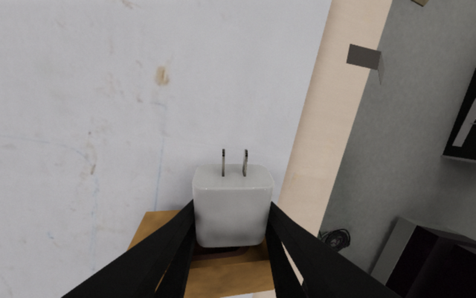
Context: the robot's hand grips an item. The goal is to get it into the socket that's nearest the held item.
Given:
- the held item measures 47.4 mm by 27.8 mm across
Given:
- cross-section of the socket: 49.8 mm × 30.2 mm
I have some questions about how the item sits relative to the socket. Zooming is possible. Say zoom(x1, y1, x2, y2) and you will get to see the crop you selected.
zoom(70, 68, 300, 298)
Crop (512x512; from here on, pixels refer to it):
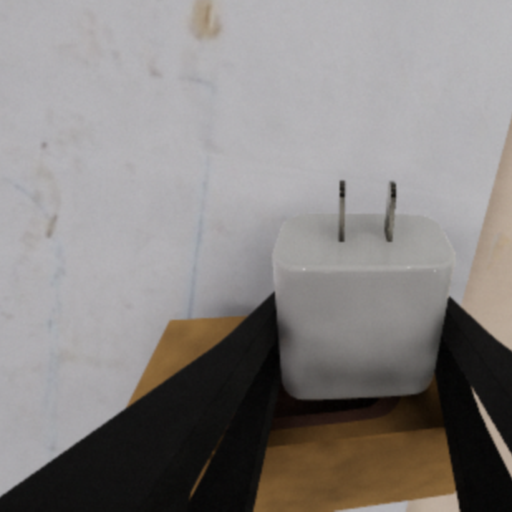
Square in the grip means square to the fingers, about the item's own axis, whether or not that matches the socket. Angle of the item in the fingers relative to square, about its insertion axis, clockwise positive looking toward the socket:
-3°
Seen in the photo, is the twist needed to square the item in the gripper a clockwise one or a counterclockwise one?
It's a clockwise twist.
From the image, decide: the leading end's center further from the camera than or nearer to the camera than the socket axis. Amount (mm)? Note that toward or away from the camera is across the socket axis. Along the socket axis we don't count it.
nearer, 1.7 mm
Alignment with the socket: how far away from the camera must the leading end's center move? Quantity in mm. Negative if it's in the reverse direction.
1.7
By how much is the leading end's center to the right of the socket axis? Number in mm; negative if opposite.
16.1
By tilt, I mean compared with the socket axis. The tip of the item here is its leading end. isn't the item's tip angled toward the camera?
yes
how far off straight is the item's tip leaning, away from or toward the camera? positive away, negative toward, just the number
-6°
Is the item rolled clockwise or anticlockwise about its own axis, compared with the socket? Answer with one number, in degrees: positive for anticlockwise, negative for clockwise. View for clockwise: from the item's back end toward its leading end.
-3
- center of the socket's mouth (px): (310, 365)
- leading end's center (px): (358, 359)
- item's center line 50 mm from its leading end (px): (365, 231)
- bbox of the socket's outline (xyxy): [219, 322, 389, 423]
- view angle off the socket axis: 32°
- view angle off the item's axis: 38°
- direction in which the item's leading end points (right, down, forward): [-0.06, 0.92, 0.38]
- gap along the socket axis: 4.2 mm
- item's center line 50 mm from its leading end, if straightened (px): (366, 242)
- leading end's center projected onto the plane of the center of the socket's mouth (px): (357, 367)
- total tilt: 6°
